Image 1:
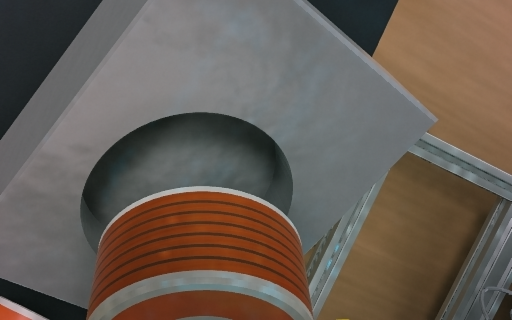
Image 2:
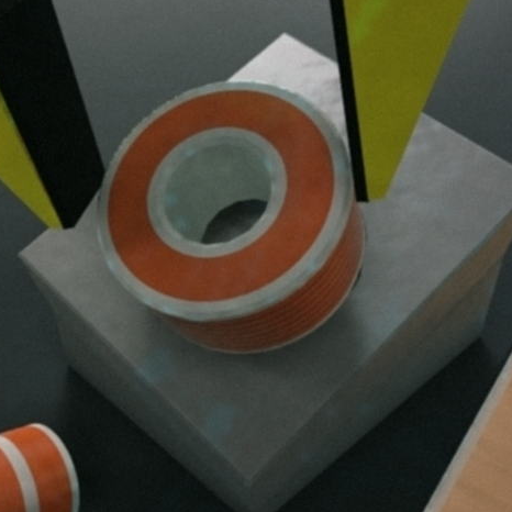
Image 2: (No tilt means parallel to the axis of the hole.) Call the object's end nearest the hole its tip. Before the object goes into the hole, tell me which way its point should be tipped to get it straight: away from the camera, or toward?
Toward

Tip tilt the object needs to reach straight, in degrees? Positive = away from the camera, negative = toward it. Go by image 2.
-6°

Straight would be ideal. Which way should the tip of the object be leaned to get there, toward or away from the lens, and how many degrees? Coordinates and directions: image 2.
Toward the lens, 6°

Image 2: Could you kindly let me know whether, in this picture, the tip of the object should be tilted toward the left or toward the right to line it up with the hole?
The tip should be tilted toward the left.

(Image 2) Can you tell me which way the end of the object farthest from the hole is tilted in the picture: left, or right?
Left

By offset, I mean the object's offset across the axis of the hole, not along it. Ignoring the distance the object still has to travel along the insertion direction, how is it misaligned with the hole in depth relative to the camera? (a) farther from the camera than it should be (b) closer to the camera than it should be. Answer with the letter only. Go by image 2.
b

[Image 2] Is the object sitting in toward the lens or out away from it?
in
